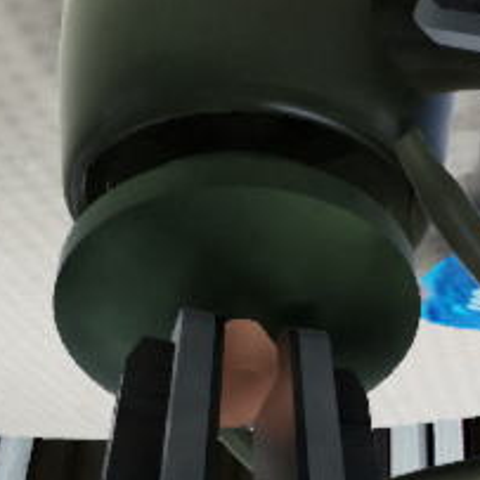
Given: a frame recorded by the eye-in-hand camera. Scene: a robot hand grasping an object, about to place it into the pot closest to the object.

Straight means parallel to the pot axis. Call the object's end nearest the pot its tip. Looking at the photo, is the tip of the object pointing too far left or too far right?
It's pointing too far left.
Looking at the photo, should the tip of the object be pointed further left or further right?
It should be pointed further right.
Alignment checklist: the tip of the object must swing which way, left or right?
right
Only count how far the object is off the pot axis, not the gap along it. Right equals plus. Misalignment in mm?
-1 mm
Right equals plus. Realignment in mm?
1 mm
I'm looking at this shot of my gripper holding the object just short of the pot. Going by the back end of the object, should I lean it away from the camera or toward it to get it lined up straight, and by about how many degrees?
Away from the camera, 14°
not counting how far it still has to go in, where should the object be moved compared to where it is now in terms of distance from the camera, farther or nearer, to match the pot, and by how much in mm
farther, 4 mm
